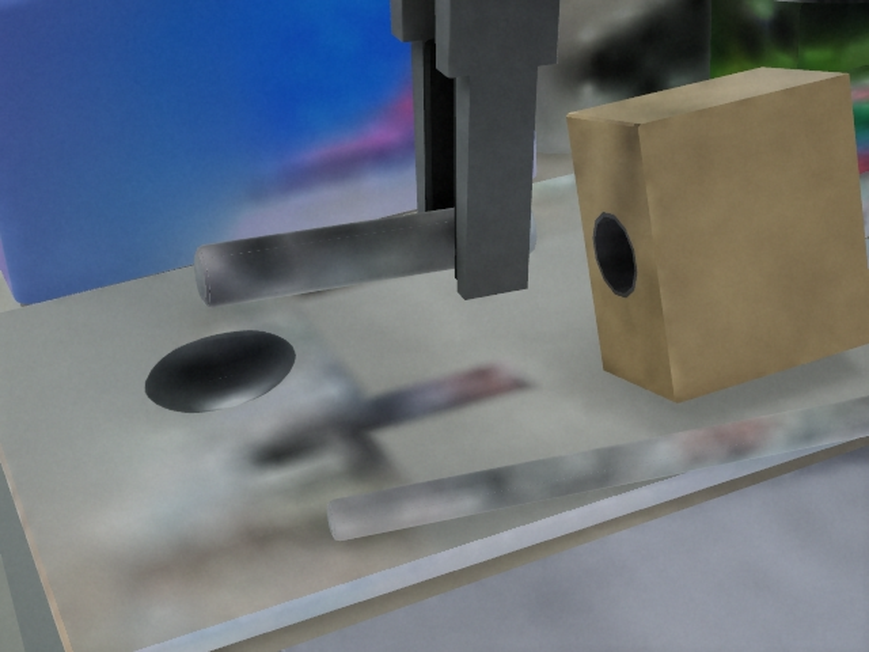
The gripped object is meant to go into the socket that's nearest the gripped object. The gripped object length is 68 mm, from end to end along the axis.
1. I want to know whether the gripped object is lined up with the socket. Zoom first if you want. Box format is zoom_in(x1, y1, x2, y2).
zoom_in(300, 0, 720, 420)
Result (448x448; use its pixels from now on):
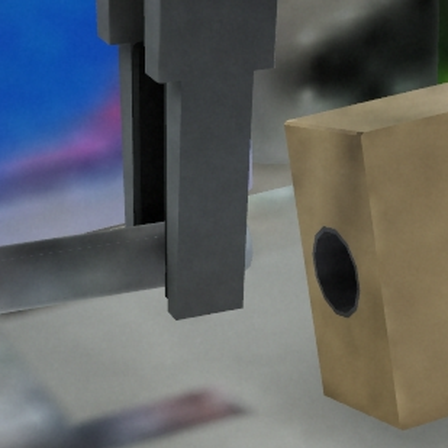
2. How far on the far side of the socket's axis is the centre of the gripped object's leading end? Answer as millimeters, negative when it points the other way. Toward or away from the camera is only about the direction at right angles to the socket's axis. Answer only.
-2
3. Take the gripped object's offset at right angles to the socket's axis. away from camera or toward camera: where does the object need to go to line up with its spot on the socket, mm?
away from camera, 2 mm
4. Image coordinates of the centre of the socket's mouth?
(335, 272)
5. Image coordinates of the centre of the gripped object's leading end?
(242, 242)
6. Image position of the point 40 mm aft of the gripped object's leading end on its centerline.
(41, 273)
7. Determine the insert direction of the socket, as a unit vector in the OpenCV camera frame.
[0.91, -0.25, 0.33]
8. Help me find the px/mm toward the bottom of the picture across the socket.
5.2
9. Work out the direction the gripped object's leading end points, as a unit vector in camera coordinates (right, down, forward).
[0.93, -0.16, 0.34]
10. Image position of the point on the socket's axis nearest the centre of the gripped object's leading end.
(252, 295)
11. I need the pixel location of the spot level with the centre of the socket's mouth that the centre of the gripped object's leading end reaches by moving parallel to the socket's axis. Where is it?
(326, 220)
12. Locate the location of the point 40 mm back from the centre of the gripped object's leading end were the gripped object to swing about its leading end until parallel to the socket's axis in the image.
(45, 293)
